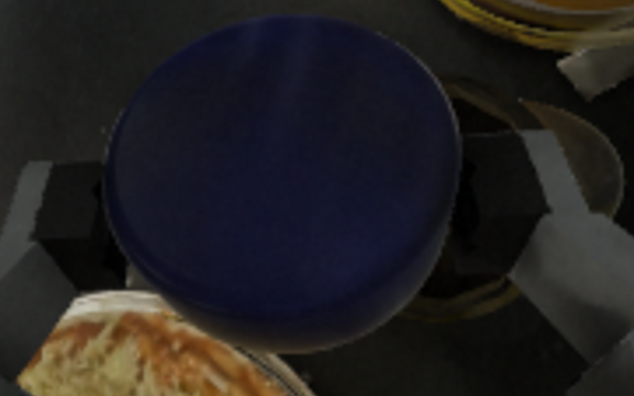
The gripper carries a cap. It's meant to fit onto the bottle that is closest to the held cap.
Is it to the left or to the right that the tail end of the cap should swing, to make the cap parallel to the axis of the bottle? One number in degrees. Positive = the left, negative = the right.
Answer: +13

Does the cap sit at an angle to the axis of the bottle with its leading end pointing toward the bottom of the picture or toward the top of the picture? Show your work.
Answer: Leading end at (285, 198)
20 mm back along its center line: (269, 137)
If it were straight, that would be at (234, 196)
The difference has a component of 58.4 px toward the top of the picture
At about 6.47 px/mm, that's 58.4 / 6.47 = 9.0 mm
Its tail end leans asin(9.0 / 20) = 27° that way, so its leading end points toward the bottom of the picture
Answer: Down

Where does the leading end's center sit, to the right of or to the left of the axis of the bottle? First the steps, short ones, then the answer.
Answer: Leading end at (285, 198), bottle at (412, 194)
Gap along the axis ≈ 23.5 mm
Pushed straight on, it lands at (326, 199)
Its miss has a component of 86.0 px to the left
Scale that way ≈ 4.59 px/mm
Offset = 86.0 / 4.59 = 18.7 mm
Answer: Left

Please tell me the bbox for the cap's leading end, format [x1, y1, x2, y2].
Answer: [138, 78, 448, 355]

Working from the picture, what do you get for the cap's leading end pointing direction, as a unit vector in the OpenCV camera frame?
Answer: [0.18, 0.50, 0.85]

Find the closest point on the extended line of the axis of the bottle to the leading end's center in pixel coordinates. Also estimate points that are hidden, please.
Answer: (387, 191)

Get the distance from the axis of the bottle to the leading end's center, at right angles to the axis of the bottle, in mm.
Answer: 18.8 mm
